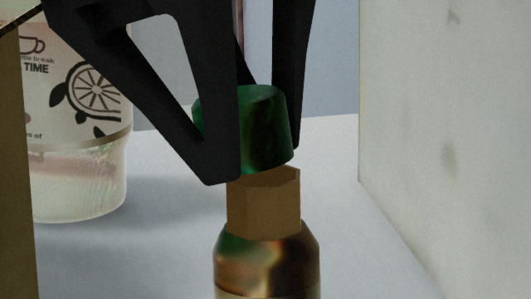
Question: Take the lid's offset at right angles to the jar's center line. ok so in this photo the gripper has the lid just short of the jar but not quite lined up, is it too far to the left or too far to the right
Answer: too far to the left
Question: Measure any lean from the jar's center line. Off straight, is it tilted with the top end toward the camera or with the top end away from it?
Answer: Top away
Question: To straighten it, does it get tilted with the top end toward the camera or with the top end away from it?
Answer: Top toward
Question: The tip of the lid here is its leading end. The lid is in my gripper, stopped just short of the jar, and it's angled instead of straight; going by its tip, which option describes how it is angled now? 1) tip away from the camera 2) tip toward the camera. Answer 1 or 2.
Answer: 2
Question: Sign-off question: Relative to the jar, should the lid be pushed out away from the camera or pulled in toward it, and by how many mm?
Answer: Out away from the camera, 3.2 mm
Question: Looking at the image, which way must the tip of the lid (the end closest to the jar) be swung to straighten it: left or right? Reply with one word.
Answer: left
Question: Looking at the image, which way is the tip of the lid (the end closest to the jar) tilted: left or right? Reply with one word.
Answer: right
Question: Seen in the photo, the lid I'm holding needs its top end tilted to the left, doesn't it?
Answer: No
